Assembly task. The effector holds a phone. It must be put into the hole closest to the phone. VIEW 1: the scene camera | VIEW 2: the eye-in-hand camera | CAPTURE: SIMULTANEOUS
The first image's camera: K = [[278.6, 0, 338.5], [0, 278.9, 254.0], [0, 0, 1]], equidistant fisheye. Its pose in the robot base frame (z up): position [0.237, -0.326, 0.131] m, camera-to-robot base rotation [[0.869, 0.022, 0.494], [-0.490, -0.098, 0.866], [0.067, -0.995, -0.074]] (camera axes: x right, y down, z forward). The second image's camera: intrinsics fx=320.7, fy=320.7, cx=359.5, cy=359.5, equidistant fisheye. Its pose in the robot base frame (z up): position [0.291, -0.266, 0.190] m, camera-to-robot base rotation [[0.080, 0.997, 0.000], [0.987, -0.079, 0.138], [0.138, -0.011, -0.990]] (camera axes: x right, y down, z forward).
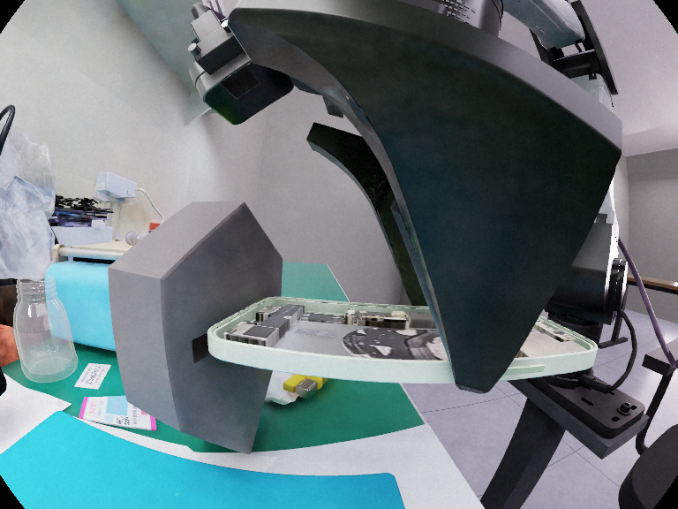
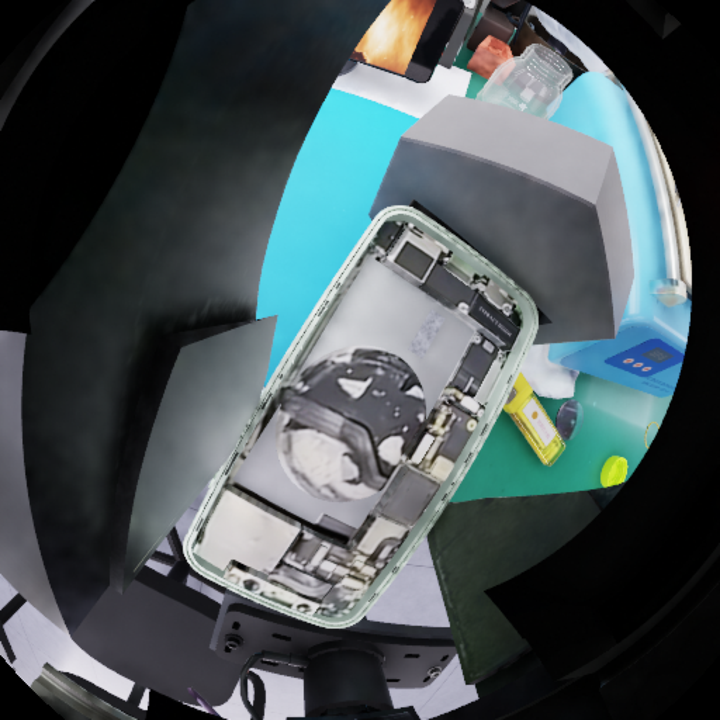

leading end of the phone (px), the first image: (240, 317)
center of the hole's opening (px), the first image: (241, 325)
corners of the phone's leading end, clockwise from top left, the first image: (203, 329), (264, 297), (264, 310), (205, 348)
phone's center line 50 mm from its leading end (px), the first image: (354, 330)
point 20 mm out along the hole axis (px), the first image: (279, 333)
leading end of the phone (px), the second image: (473, 255)
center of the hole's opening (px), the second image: (484, 265)
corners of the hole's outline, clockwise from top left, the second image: (413, 198), (552, 322), (538, 325), (405, 209)
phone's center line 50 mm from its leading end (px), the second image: (406, 375)
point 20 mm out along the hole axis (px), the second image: (459, 304)
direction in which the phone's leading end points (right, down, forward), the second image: [0.52, -0.85, 0.10]
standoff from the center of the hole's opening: 4 mm
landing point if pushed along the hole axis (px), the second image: (478, 247)
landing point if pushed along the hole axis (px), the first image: (233, 316)
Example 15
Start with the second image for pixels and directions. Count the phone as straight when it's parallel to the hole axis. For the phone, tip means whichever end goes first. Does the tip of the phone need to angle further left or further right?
Further right
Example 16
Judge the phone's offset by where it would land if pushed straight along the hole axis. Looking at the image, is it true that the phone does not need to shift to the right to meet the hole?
No
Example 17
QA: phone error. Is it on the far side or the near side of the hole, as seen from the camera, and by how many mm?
Near side, 8 mm
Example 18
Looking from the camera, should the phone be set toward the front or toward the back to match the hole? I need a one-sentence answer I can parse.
It should be set toward the back.
